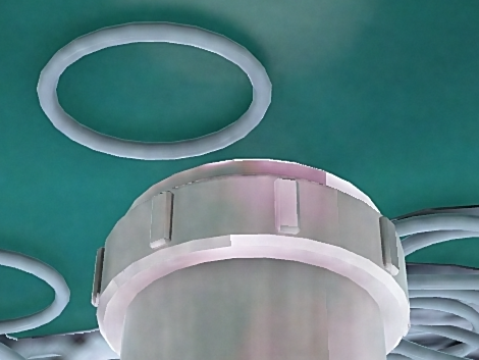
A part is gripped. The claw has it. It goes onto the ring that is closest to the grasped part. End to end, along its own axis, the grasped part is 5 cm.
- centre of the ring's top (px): (154, 102)
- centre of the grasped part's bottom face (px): (253, 233)
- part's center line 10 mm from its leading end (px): (253, 323)
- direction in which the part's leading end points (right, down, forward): [0.00, -0.70, 0.71]
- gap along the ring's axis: 12.0 mm
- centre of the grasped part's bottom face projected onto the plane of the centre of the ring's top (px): (250, 131)

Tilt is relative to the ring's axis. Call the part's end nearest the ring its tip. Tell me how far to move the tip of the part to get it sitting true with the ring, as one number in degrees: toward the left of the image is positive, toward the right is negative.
2°

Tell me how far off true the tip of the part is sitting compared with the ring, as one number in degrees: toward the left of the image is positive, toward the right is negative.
-2°

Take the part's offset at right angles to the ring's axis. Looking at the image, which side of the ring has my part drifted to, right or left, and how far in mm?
Right, 10.1 mm

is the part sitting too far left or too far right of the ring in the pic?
too far right

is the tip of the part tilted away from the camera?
yes

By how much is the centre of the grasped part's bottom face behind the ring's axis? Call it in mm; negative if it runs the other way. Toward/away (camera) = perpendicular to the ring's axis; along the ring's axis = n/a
5.9

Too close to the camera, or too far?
Too far.
